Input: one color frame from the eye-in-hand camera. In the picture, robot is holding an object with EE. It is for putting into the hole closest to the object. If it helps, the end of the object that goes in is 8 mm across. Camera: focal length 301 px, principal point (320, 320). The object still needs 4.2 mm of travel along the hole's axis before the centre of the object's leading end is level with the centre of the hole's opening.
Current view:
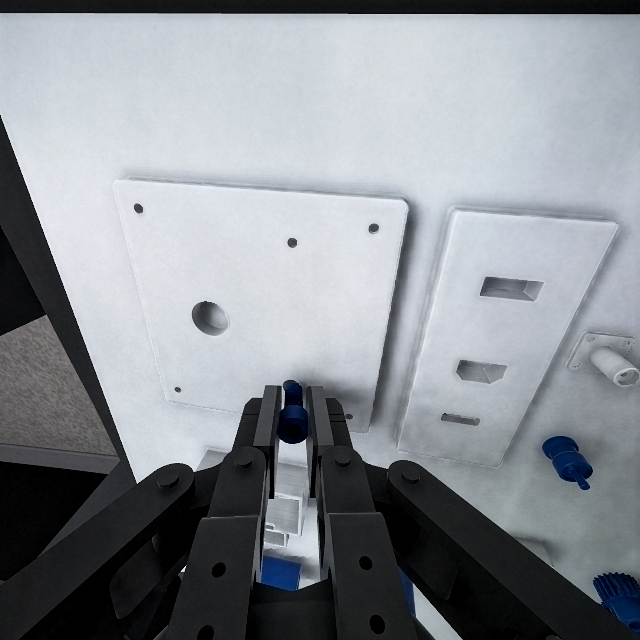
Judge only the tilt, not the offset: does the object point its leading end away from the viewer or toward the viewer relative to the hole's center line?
away
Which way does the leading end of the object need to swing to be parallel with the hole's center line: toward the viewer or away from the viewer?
toward
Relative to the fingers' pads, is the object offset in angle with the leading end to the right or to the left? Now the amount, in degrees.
0°
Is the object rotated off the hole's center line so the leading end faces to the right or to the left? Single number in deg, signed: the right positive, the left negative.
-10
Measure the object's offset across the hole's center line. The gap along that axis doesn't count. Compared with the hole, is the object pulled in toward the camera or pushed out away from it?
Pulled in
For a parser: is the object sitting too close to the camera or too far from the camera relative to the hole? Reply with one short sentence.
It is too close to the camera.
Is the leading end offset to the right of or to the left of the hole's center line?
right
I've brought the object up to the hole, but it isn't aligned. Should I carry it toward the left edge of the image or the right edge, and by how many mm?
The left edge, 1 mm
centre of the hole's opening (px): (291, 387)
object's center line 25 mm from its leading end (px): (293, 425)
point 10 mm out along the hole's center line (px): (286, 401)
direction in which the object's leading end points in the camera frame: [-0.08, -0.34, 0.94]
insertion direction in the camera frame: [0.16, -0.46, 0.88]
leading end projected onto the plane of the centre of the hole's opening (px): (295, 384)
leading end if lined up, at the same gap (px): (289, 393)
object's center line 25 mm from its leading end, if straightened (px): (278, 431)
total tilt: 15°
